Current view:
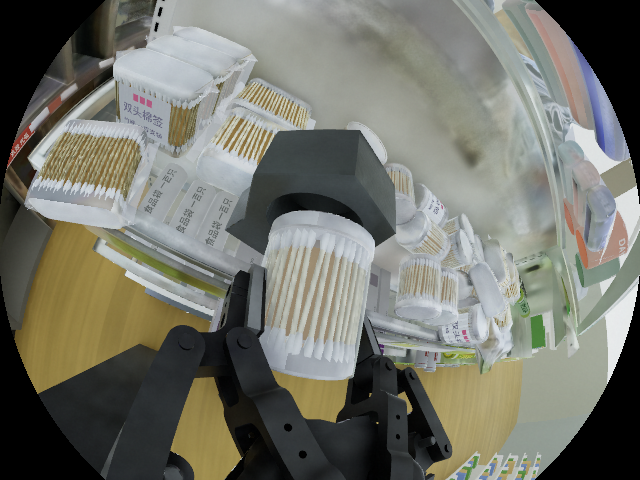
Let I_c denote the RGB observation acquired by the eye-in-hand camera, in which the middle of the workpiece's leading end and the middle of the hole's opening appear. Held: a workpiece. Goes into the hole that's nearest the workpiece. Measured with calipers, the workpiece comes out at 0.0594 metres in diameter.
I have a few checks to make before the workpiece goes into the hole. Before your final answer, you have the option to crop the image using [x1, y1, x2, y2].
[180, 130, 490, 440]
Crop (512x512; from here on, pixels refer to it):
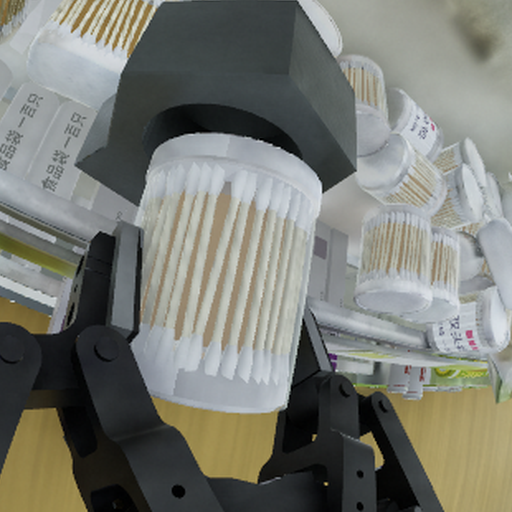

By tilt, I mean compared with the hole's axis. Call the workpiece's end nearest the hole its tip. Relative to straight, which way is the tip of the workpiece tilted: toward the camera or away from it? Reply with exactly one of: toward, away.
toward

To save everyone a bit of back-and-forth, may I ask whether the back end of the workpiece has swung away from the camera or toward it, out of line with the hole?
Away

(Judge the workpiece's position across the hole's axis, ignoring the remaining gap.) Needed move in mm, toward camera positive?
-2.9 mm

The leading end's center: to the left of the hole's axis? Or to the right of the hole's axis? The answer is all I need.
right

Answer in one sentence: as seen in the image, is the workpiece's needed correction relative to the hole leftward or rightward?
Its needed correction is leftward.

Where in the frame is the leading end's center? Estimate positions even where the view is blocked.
(235, 180)

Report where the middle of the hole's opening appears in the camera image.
(221, 160)

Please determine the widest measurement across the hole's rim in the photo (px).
165

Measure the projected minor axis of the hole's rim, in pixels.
91

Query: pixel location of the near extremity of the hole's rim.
(231, 106)

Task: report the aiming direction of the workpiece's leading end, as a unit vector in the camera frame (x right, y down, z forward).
[0.19, -0.88, 0.42]

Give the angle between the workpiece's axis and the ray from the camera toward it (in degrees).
64.5

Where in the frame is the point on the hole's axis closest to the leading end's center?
(216, 180)

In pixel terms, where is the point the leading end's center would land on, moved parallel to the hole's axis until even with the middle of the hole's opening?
(240, 159)
